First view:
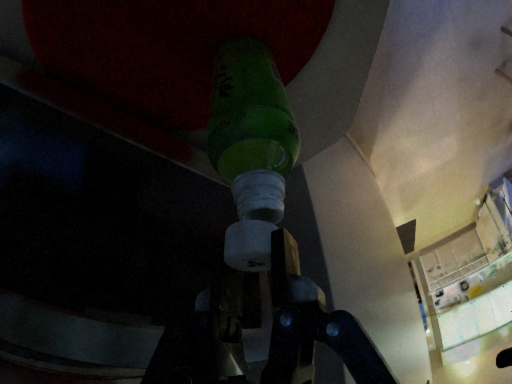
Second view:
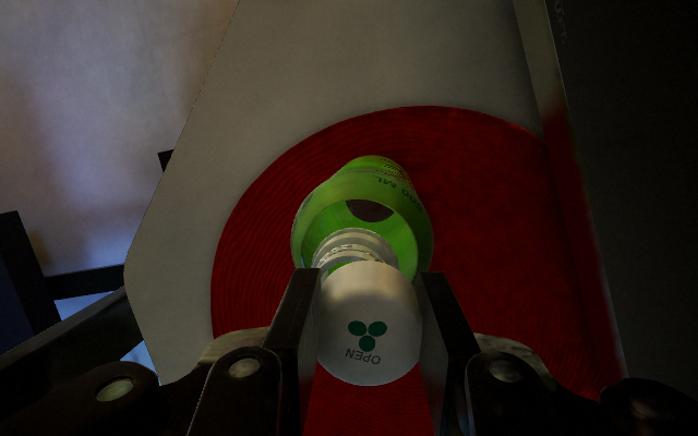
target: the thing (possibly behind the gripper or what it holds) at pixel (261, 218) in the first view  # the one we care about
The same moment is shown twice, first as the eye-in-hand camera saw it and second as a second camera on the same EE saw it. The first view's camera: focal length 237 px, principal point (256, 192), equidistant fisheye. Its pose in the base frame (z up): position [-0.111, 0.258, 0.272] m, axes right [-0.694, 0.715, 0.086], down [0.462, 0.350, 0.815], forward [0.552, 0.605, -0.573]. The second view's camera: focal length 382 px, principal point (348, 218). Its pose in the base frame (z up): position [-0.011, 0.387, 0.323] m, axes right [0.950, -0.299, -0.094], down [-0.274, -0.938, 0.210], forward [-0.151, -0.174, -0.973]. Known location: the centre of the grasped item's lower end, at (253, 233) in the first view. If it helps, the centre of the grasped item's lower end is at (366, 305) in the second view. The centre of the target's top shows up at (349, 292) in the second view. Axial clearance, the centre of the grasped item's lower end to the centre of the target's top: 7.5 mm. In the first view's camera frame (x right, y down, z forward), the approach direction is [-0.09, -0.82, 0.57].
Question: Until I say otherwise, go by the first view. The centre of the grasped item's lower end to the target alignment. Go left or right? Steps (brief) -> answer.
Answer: Leading end at (253, 233), target at (261, 218)
Gap along the axis ≈ 7.5 mm
Pushed straight on, it lands at (252, 220)
Its miss has a component of 9.8 px left
Scale that way ≈ 1.81 px/mm
Offset = 9.8 / 1.81 = 5.4 mm
So: Right
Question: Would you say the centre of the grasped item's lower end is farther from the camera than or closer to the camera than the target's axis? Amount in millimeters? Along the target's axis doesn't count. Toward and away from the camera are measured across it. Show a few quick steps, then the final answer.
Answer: The first view: leading end at (253, 233), target at (261, 218)
The second view: leading end at (366, 305), target at (349, 292)
Let g be the gap along the axis, d the offset away from the first view's camera, and s the offset to the right in the first view
s ≈ -5.4 mm
In the first view it looks 7.5 mm out along the axis: 0.88 g + 0.48 d + 0.01 s = 7.5
In the second view it looks 2.3 mm out along the axis: 0.4 g - 0.89 d - 0.21 s = 2.3
Solving: g = 7.5 mm, d = 2.0 mm
So: 2.0 mm farther
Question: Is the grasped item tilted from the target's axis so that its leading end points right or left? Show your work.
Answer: Leading end at (253, 233)
10 mm back along its center line: (253, 249)
If it were straight, that would be at (254, 250)
The difference has a component of 1.8 px left
At about 1.92 px/mm, that's 1.8 / 1.92 = 0.9 mm
Its rear end leans asin(0.9 / 10) = 5° that way, so its leading end points right
So: Right
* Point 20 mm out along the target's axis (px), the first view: (265, 252)
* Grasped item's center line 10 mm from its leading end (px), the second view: (367, 324)
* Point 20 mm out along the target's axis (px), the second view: (343, 323)
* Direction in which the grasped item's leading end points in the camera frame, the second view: [0.04, -0.30, 0.95]
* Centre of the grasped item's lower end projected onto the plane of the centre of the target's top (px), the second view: (368, 294)
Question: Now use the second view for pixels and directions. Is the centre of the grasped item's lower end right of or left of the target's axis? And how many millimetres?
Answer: 5.8 mm right
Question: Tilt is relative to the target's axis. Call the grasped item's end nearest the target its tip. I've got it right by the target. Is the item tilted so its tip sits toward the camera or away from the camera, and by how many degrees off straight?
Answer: Tip toward the camera, 5°
